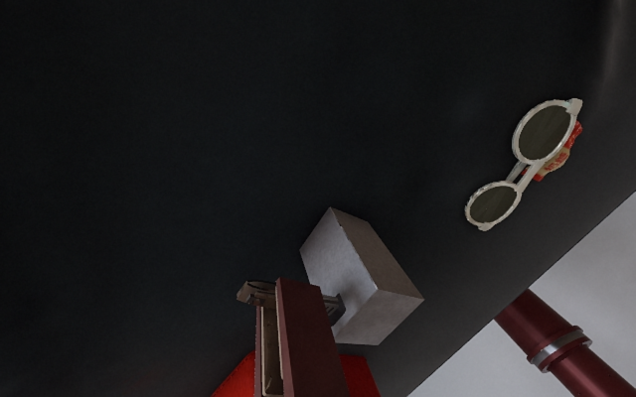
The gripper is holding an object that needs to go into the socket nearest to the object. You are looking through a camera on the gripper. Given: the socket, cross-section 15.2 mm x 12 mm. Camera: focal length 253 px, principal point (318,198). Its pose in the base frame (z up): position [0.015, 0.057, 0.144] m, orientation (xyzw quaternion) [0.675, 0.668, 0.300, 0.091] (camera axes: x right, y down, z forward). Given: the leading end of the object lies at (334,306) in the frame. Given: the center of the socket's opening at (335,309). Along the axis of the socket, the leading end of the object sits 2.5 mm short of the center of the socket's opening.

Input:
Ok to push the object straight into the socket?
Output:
No. Turn the object 6° counterclockwise, as seen from its back end. Then push it straight in.
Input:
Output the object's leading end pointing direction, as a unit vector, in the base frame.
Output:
[0.48, 0.87, 0.00]
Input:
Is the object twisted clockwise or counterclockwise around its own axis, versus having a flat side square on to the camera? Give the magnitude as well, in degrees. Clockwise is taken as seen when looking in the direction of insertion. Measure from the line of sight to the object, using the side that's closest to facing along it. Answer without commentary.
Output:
36° counterclockwise
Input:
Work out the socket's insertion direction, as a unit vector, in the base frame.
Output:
[0.48, 0.88, 0.00]
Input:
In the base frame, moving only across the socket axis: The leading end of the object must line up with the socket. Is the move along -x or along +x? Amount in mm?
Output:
2 mm +x
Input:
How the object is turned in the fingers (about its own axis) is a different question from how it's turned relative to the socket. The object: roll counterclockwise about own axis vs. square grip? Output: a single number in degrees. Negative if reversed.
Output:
0
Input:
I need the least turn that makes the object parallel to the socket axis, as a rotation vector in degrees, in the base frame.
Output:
[0, 0, 0]
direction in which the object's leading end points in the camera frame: [0.80, 0.33, 0.50]
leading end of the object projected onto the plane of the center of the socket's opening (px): (337,307)
